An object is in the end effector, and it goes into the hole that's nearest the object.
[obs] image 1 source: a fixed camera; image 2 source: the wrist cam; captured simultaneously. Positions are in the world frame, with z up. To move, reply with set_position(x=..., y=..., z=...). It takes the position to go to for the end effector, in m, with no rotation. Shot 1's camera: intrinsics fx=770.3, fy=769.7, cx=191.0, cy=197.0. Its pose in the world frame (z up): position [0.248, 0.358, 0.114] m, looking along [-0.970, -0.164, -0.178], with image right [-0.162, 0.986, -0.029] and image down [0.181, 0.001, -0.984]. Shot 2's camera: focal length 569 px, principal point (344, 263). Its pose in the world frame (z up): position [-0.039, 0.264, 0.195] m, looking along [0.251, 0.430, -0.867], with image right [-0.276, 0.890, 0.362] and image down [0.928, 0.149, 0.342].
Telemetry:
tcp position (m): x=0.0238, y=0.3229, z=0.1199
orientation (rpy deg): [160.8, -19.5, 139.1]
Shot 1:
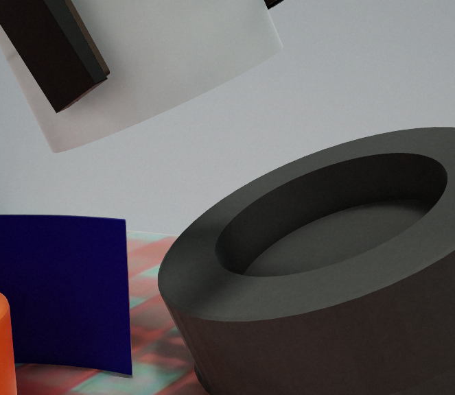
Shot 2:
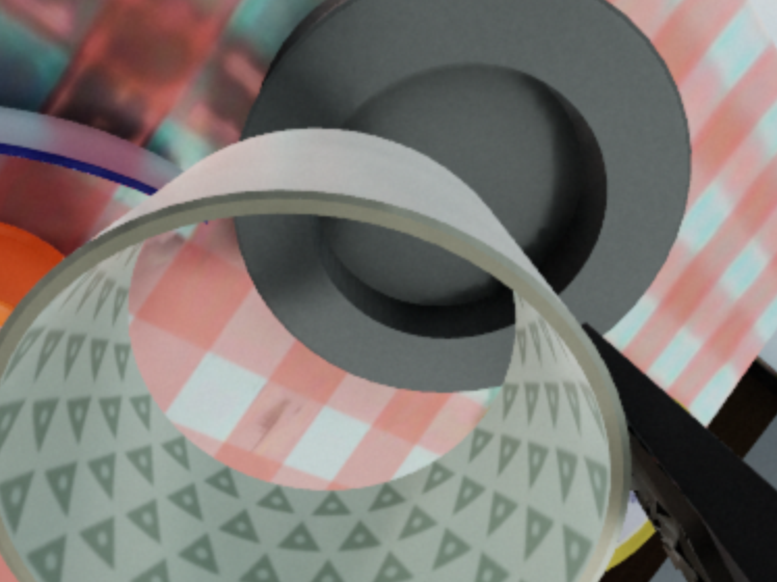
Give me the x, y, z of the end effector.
x=0.0238, y=0.3229, z=0.1199
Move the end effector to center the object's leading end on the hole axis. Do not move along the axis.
set_position(x=0.0130, y=0.3534, z=0.1336)
